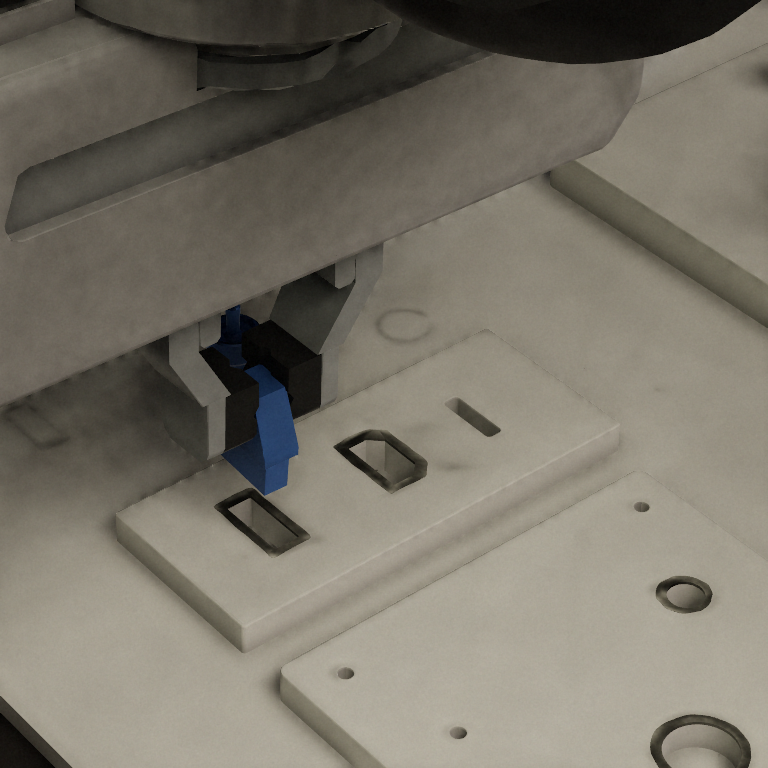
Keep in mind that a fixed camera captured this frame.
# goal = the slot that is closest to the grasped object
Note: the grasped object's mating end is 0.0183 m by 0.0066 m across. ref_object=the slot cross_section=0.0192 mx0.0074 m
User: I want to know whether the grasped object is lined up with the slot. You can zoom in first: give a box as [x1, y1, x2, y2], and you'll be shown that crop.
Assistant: [160, 380, 360, 580]
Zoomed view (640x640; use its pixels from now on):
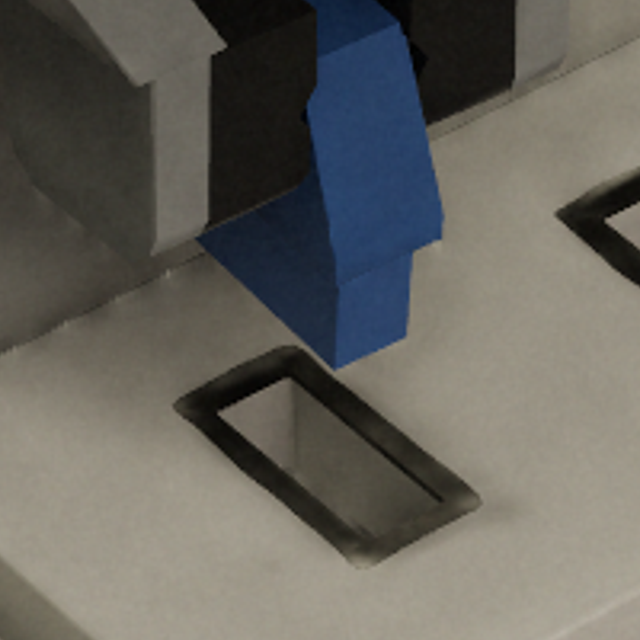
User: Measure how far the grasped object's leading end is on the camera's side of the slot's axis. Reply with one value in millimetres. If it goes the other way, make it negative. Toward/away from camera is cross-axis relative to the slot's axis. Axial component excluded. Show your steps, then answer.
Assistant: Leading end at (295, 283), slot at (327, 454)
Gap along the axis ≈ 16.1 mm
Pushed straight in, it lands at (299, 451)
Its miss has a component of 3.7 px away from the camera
Scale that way ≈ 8.95 px/mm
Offset = 3.7 / 8.95 = 0.4 mm
Answer: -0.4
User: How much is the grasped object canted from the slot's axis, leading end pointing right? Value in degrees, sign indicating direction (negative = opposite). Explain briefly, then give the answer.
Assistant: Leading end at (295, 283)
10 mm back along its center line: (301, 179)
If it were straight, that would be at (293, 176)
The difference has a component of 8.1 px right
At about 13.98 px/mm, that's 8.1 / 13.98 = 0.6 mm
Its top leans asin(0.6 / 10) = 3° that way, so its leading end points left
Answer: -3
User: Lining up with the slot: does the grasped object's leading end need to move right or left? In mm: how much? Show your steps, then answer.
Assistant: Leading end at (295, 283), slot at (327, 454)
Gap along the axis ≈ 16.1 mm
Pushed straight in, it lands at (299, 451)
Its miss has a component of 28.6 px left
Scale that way ≈ 13.63 px/mm
Offset = 28.6 / 13.63 = 2.1 mm
Answer: 2.1 mm right
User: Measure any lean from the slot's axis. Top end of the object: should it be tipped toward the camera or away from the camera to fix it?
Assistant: away
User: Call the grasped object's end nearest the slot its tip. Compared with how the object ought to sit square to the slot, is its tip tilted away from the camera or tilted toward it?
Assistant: Away from the camera
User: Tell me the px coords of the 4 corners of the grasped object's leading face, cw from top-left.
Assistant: (185, 230), (258, 197), (407, 337), (333, 371)
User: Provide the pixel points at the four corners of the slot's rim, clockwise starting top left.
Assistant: (209, 408), (288, 367), (448, 501), (367, 543)
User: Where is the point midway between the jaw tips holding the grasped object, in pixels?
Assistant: (289, 141)
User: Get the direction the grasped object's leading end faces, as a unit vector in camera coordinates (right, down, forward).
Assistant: [-0.07, 0.77, 0.64]
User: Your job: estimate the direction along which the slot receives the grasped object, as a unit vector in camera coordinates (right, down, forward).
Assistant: [-0.01, 0.79, 0.62]
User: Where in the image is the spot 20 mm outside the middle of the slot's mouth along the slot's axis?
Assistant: (324, 245)
